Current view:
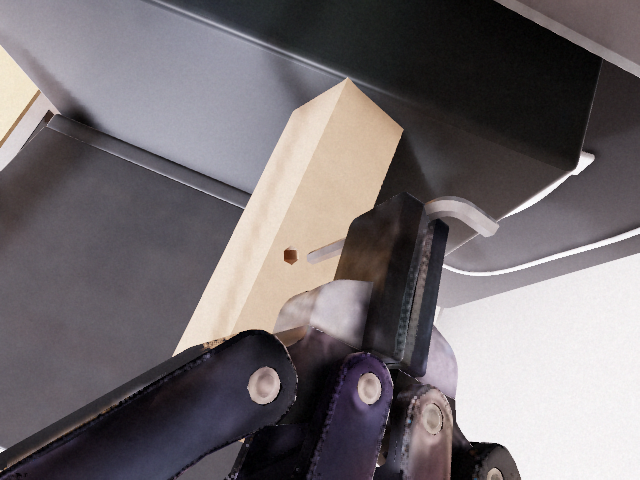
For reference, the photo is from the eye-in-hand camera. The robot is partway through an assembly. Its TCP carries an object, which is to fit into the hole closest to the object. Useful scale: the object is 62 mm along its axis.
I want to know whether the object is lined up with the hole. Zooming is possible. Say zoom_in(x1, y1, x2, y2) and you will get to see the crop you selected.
zoom_in(240, 160, 390, 310)
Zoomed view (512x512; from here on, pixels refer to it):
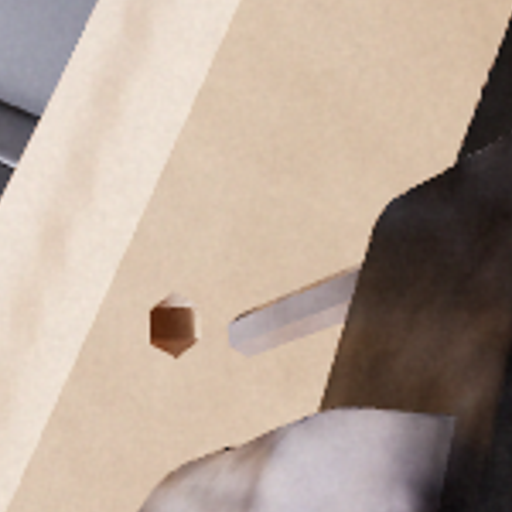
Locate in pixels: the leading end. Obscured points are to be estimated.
(245, 335)
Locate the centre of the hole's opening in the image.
(175, 324)
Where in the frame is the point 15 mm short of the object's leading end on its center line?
(331, 301)
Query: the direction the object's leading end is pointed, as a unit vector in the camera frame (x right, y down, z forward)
[-0.52, 0.23, 0.82]
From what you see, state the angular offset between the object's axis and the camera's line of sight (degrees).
33°
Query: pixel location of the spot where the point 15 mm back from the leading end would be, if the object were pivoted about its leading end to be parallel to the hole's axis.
(336, 334)
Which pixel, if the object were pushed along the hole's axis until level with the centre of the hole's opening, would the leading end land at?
(106, 336)
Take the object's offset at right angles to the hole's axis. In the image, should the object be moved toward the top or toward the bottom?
Top
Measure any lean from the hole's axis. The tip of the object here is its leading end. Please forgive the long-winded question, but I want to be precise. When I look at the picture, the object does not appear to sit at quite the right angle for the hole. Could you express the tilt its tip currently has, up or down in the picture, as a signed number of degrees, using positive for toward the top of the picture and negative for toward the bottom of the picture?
-11°
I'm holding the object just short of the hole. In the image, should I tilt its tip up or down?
Up
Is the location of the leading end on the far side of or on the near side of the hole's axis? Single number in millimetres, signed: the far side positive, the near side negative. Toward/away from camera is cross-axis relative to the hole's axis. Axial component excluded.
-8.8
